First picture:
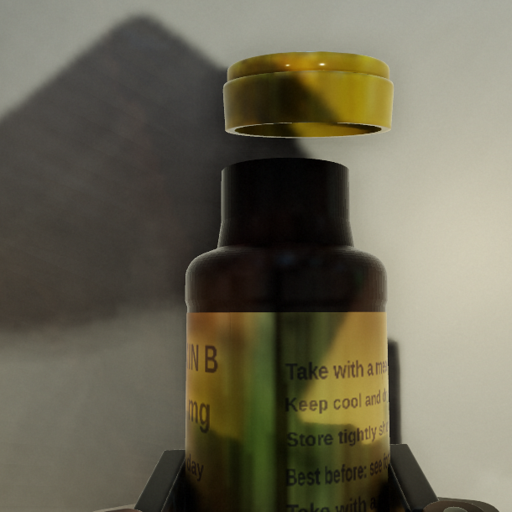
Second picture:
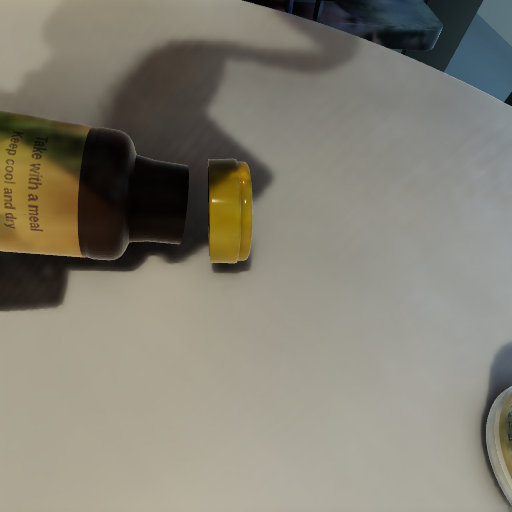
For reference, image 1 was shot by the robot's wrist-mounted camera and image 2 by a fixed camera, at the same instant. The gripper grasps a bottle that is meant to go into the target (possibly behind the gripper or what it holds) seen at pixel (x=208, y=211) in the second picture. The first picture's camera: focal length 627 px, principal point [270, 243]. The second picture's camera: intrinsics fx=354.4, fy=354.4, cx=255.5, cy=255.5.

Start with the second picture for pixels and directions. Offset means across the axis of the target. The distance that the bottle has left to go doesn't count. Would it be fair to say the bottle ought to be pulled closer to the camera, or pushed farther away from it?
pulled
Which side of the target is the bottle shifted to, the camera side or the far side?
The far side, 5.4 mm.
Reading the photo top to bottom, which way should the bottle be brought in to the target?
Toward the bottom
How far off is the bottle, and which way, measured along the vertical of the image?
2.6 mm toward the top
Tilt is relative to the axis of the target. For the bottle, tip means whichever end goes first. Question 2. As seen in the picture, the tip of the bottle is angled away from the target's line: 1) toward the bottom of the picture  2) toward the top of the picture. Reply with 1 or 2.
1
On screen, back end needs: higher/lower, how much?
Lower, 7°
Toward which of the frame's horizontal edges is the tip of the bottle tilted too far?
Toward the bottom edge
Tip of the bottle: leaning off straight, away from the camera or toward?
Away
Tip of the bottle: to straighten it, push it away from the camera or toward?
Toward
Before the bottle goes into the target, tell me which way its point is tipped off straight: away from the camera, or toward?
Away
